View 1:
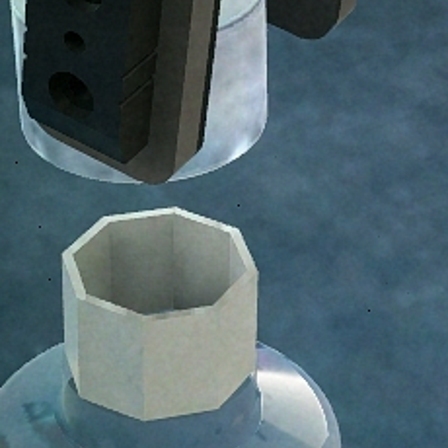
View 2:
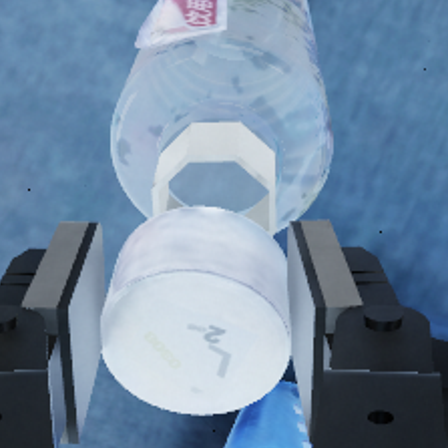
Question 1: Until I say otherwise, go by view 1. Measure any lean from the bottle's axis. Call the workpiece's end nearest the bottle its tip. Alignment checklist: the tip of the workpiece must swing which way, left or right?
left

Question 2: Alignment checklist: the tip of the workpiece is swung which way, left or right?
right

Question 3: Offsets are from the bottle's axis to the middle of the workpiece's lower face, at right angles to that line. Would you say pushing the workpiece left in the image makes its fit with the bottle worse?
Yes

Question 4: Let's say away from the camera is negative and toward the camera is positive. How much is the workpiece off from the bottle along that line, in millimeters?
-2.6 mm

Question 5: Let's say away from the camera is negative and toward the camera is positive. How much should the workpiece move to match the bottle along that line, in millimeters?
+2.6 mm

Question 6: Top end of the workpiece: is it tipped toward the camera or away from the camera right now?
away

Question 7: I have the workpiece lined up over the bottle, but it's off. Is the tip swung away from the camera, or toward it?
Toward the camera.

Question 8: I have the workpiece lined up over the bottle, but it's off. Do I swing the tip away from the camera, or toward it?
Away from the camera.
